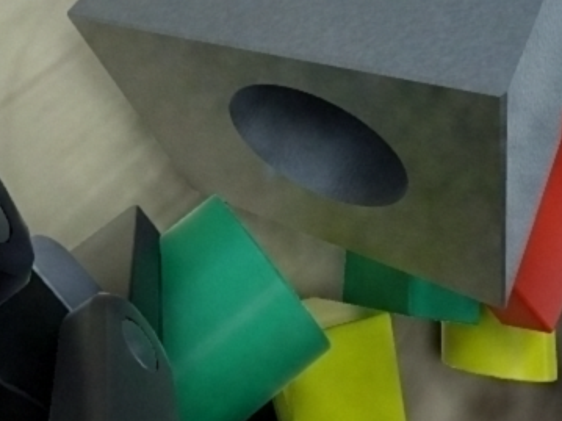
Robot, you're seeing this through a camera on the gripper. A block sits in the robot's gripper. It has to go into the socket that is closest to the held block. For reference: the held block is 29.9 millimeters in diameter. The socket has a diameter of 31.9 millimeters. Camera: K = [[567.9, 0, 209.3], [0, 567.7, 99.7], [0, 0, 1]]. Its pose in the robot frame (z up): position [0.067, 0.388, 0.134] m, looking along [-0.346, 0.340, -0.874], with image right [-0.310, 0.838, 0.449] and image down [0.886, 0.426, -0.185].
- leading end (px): (271, 266)
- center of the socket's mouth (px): (312, 149)
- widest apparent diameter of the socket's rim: 199 px
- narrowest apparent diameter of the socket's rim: 87 px
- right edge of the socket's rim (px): (402, 198)
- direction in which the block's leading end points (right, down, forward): [0.79, -0.60, 0.11]
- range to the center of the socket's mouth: 9.6 cm
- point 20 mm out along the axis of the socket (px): (254, 253)
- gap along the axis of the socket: 18.1 mm
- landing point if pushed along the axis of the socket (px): (319, 177)
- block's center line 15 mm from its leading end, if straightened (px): (225, 351)
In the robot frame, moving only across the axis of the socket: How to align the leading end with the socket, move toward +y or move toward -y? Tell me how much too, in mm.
-y, 6.7 mm
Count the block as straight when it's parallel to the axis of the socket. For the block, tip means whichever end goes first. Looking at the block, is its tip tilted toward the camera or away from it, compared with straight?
toward
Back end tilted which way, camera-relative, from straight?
Away from the camera.
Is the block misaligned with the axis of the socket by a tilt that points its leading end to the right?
yes
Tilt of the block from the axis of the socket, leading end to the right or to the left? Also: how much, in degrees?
right, 22°
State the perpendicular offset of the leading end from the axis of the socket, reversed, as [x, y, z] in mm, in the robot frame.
[-1.8, -6.7, 5.8]
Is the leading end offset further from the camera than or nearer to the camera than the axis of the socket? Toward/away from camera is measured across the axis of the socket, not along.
further
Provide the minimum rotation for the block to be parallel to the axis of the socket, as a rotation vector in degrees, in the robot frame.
[-6, -21, 13]
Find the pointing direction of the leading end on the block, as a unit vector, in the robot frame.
[-0.82, 0.45, 0.37]
